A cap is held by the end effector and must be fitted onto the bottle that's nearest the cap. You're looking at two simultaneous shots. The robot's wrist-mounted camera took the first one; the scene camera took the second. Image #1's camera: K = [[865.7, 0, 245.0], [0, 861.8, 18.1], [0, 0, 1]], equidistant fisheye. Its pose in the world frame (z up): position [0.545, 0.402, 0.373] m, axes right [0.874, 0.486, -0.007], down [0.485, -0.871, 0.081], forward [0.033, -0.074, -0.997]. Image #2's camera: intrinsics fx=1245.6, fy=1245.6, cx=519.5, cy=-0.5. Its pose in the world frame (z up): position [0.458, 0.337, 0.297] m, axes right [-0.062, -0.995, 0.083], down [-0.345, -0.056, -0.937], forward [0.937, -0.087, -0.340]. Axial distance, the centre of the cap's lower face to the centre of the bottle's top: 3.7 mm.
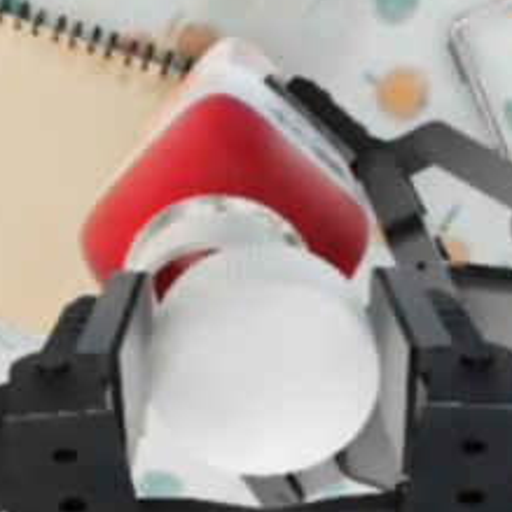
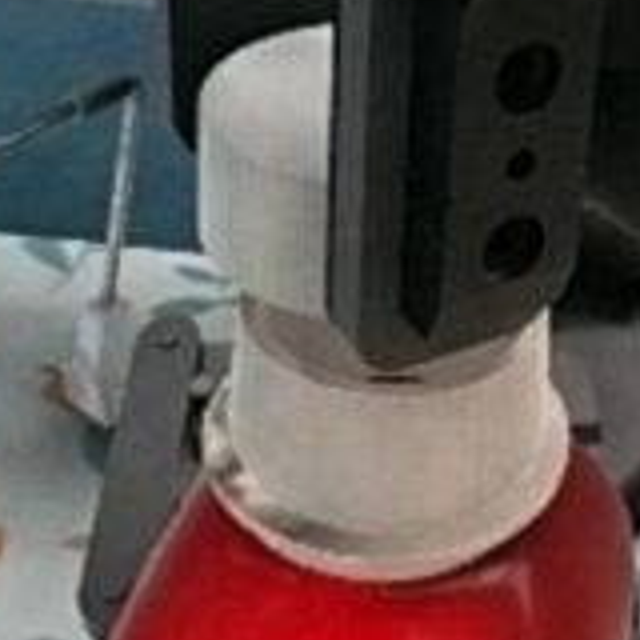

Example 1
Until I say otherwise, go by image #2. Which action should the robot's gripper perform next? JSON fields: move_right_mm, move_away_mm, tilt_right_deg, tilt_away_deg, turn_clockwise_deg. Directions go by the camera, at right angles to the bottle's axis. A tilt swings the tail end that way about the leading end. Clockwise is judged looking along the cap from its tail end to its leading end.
{"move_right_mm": 1.7, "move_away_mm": -9.2, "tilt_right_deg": 0, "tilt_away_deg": 0, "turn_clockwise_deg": 0}
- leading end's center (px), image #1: (261,343)
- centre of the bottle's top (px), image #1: (214,320)
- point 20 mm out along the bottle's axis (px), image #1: (209,369)
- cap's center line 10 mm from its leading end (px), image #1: (262,367)
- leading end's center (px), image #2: (384,220)
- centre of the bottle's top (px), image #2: (396,294)
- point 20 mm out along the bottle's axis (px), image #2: (405,126)
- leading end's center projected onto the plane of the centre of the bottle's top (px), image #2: (383,248)
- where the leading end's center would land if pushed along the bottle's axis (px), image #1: (261,334)
